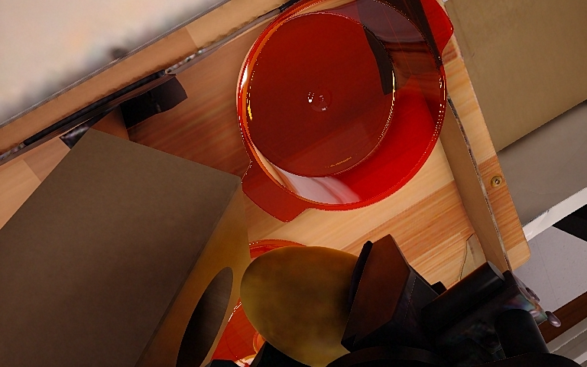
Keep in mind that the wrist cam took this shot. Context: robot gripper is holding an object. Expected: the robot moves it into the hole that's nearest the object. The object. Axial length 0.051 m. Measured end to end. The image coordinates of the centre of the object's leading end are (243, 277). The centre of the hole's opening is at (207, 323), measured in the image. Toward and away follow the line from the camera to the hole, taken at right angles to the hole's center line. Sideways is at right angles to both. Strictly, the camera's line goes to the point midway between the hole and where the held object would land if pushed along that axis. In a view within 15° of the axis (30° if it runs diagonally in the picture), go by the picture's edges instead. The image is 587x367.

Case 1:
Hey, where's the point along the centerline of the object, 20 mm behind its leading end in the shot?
(306, 299)
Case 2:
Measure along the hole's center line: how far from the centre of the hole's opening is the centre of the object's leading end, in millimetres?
5.4 mm
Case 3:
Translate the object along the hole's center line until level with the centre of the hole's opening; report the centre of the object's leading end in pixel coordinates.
(227, 271)
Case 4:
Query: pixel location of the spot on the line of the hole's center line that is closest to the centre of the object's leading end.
(223, 330)
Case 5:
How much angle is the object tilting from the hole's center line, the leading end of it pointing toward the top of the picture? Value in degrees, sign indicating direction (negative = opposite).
-1
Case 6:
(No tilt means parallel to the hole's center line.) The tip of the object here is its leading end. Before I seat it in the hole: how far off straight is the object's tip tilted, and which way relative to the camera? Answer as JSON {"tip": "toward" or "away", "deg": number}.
{"tip": "away", "deg": 3}
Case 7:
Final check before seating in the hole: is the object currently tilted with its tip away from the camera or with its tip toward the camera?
It is tilted with its tip 3° away from the camera.
